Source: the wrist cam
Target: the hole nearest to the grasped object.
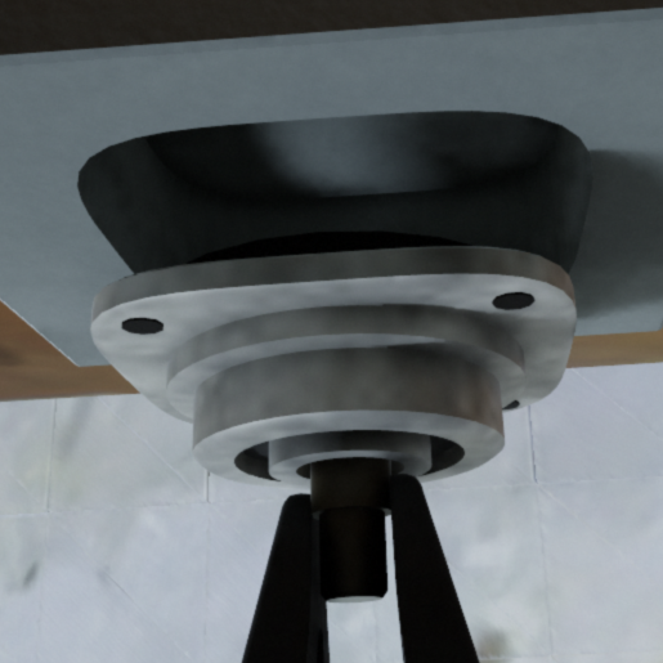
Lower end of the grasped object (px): (346, 316)
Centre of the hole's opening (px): (350, 240)
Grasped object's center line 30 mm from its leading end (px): (353, 552)
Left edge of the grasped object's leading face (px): (145, 323)
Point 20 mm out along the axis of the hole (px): (354, 393)
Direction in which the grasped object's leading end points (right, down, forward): [-0.05, -0.93, 0.38]
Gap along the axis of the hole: 7.5 mm
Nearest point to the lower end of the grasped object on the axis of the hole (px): (351, 295)
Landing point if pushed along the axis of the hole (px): (344, 264)
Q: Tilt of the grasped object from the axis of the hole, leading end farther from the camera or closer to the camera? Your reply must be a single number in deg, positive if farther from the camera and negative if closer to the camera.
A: +1
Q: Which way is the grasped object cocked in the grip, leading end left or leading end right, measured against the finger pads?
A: Right
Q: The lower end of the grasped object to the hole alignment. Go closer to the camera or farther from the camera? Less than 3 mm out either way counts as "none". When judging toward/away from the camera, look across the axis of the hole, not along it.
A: Closer
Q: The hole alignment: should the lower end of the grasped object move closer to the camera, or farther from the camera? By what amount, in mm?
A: Closer, 7.6 mm
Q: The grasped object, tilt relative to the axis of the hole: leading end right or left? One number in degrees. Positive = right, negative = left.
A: 0
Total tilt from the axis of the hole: 1°
